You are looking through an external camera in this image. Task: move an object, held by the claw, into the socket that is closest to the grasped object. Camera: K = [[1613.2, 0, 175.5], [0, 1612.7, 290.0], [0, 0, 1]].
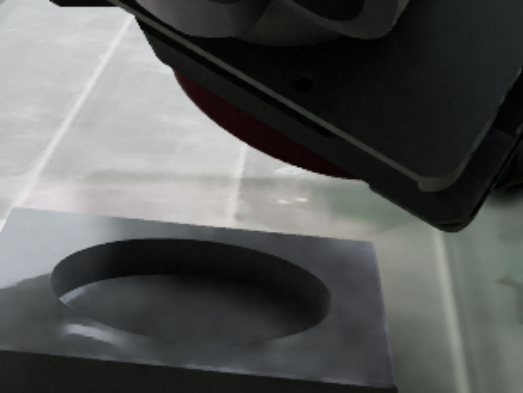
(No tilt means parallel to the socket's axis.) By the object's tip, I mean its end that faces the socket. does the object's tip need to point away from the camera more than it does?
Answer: no
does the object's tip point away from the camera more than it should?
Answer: yes
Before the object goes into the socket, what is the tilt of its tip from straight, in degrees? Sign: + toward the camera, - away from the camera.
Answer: -13°
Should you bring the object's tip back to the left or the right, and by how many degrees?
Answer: The right, 17°
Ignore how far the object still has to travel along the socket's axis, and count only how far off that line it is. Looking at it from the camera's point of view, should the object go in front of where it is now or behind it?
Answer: front
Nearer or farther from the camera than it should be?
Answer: farther
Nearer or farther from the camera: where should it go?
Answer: nearer
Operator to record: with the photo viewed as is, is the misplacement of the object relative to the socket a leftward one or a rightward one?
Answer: Rightward
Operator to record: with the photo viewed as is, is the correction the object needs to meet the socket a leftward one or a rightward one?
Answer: Leftward
